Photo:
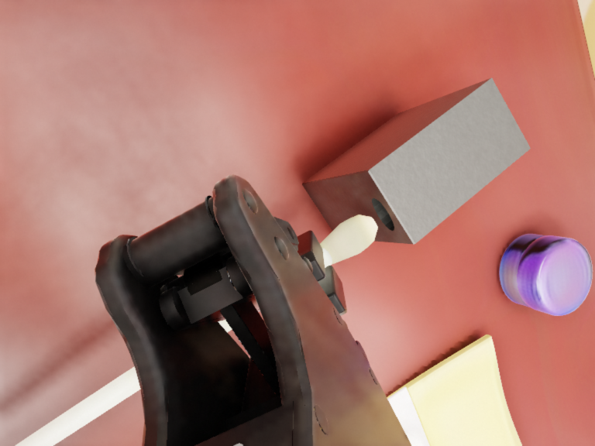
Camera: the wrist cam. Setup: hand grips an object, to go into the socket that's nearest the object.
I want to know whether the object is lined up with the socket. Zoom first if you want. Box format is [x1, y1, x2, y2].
[300, 160, 400, 260]
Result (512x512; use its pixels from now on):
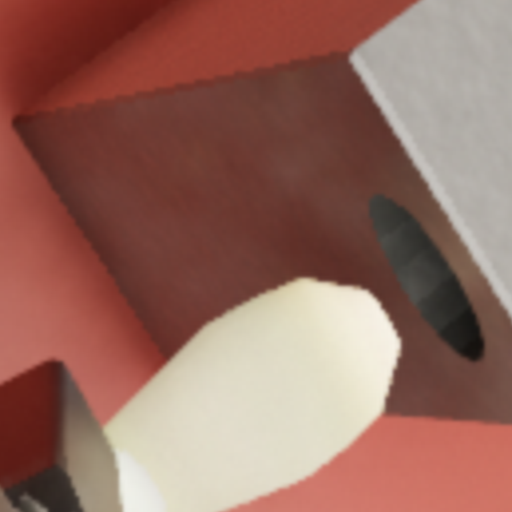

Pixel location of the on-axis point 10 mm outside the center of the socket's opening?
[302, 377]

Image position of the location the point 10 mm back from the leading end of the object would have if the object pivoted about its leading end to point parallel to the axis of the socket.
[256, 418]

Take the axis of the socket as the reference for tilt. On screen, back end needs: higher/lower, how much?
Lower, 5°

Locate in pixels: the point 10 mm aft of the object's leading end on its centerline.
[242, 410]

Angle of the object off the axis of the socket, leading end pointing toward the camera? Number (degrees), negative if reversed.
9

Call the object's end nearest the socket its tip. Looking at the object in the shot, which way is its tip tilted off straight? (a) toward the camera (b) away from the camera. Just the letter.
a

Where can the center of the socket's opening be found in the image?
[426, 278]

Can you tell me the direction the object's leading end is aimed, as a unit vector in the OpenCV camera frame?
[0.84, -0.54, 0.10]

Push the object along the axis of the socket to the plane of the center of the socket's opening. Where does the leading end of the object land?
[428, 282]

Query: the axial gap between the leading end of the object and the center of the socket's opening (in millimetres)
3.8 mm

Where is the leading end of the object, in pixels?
[382, 319]
